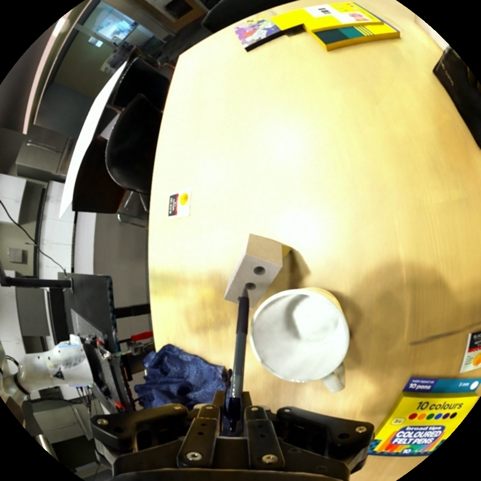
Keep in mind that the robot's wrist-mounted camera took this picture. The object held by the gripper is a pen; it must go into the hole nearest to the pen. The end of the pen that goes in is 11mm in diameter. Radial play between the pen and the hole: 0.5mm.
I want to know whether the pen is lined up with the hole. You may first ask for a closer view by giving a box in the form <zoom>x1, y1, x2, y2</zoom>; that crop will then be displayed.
<zoom>210, 250, 310, 350</zoom>
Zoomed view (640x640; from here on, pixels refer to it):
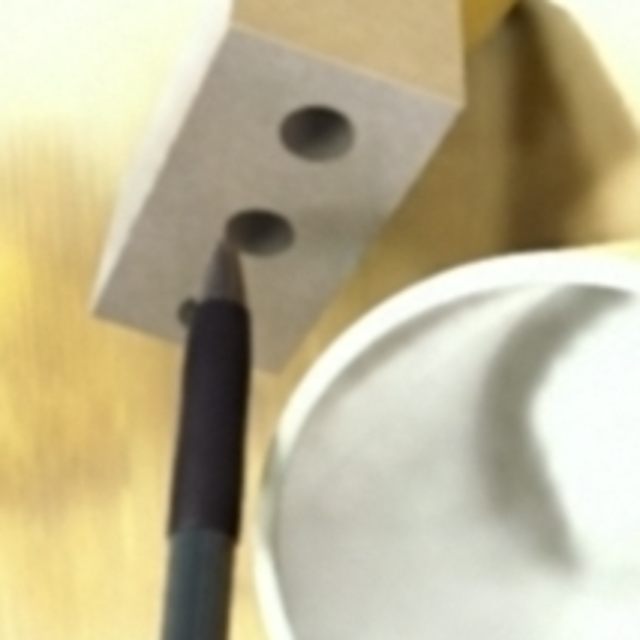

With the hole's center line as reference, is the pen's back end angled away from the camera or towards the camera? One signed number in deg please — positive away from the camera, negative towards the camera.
+6

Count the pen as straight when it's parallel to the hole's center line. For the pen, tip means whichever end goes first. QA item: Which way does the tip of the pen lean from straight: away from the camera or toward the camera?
The tip leans 6° toward the camera.

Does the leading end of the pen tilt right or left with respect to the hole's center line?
left

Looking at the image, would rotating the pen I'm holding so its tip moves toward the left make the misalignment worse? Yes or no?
Yes
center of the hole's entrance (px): (259, 233)
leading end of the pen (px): (226, 244)
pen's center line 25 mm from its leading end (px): (215, 374)
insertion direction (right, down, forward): [0.14, -0.56, 0.82]
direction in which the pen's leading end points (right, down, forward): [0.08, -0.65, 0.75]
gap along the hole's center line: 3.3 mm
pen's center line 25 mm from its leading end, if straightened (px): (207, 363)
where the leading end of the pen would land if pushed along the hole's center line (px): (229, 229)
